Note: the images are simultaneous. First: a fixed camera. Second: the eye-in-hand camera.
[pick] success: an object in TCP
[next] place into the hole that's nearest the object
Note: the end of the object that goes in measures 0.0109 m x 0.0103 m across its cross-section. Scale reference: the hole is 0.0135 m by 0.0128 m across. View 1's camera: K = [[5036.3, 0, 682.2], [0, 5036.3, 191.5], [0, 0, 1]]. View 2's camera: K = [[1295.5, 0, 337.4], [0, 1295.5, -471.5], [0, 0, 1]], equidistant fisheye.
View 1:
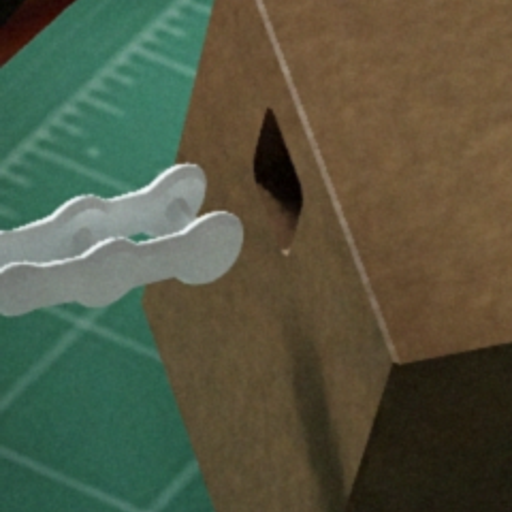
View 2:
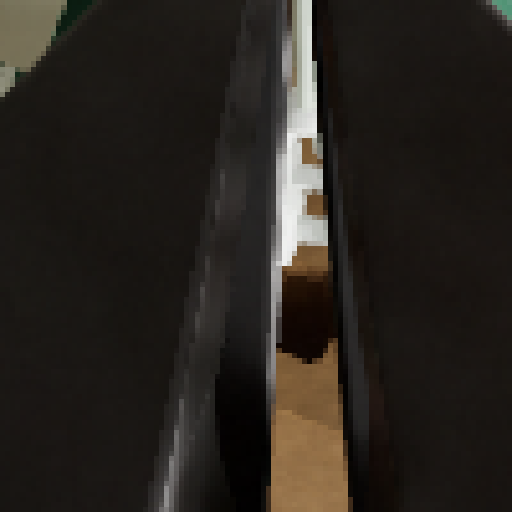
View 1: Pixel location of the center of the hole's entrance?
(277, 182)
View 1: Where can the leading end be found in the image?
(221, 218)
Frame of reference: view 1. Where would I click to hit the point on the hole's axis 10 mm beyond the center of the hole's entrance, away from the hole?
(189, 198)
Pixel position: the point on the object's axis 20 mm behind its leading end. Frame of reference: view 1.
(63, 254)
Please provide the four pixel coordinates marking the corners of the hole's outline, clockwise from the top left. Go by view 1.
(268, 99), (305, 196), (285, 265), (250, 169)
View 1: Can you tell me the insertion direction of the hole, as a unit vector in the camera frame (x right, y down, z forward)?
[0.91, -0.17, 0.37]
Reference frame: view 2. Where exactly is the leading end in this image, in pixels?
(322, 247)
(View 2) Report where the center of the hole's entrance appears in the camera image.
(290, 304)
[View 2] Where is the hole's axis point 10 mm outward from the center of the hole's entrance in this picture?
(303, 262)
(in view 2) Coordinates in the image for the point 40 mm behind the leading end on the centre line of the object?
(297, 66)
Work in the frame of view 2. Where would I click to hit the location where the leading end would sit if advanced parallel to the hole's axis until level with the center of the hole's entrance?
(315, 268)
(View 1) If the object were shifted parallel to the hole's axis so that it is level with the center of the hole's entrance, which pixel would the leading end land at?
(266, 209)
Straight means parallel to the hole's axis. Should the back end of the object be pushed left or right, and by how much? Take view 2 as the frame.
Right, 10.5°
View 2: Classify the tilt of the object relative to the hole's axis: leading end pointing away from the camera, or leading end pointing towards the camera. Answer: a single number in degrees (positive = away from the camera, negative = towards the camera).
9.7
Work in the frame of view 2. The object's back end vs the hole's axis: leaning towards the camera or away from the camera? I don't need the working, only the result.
Towards
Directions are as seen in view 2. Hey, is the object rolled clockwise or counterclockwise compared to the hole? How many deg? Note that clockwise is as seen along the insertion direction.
Counterclockwise, 10.6°
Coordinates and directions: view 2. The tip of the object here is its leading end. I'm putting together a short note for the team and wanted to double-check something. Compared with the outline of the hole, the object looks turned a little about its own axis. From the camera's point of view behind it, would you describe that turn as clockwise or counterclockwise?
Counterclockwise
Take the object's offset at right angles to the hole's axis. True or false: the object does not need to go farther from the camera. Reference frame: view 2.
True
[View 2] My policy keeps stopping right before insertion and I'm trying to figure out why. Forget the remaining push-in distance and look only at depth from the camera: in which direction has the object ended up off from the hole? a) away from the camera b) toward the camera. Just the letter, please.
a
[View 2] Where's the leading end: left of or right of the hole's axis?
Right
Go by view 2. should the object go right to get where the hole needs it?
no
